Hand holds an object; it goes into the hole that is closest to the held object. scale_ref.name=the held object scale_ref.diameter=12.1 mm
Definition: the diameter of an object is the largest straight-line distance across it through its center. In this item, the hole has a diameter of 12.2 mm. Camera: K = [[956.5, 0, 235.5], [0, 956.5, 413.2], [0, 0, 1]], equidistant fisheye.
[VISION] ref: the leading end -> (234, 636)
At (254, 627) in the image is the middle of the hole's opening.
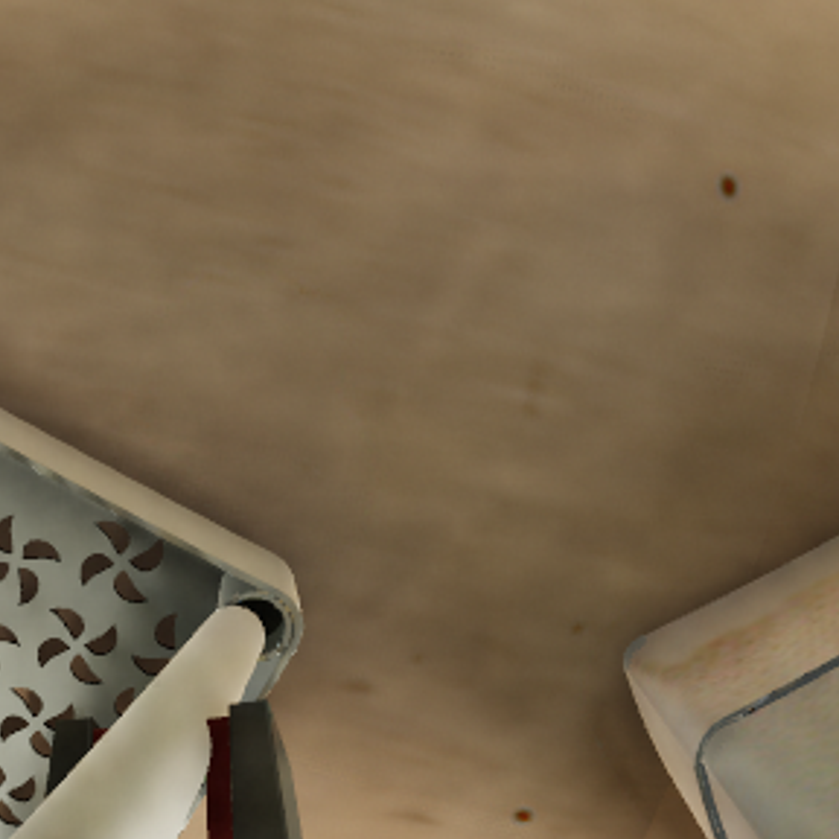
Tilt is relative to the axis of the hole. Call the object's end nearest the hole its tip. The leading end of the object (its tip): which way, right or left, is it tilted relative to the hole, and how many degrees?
Right, 5°

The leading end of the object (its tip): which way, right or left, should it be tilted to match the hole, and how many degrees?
Left, 5°

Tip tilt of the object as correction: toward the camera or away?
As correction, the tip should be tilted 11° toward the camera.

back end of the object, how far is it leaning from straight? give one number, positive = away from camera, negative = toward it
-11°

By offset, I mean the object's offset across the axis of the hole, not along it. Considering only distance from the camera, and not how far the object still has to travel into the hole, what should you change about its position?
Move it farther from the camera
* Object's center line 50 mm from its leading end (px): (194, 696)
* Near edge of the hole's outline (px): (255, 599)
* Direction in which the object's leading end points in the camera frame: [0.11, 0.05, 0.99]
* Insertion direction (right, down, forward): [0.03, -0.15, 0.99]
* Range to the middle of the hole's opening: 19.8 cm
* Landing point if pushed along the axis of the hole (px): (235, 618)
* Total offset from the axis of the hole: 4.3 mm
